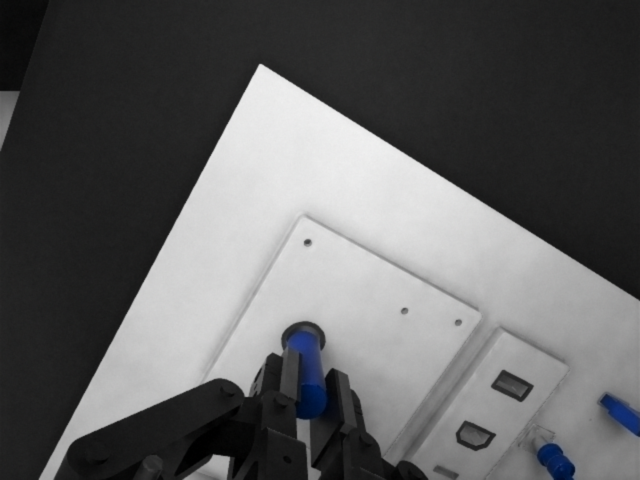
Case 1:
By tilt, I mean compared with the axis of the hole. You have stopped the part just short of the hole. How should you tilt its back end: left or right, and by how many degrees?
Right, 3°

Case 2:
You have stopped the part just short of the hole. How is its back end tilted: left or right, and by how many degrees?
Left, 3°

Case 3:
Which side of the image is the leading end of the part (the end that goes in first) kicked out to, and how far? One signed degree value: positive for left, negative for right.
-3°

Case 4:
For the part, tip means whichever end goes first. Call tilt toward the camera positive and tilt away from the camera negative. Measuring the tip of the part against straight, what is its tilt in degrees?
-5°

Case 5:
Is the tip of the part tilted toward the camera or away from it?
away
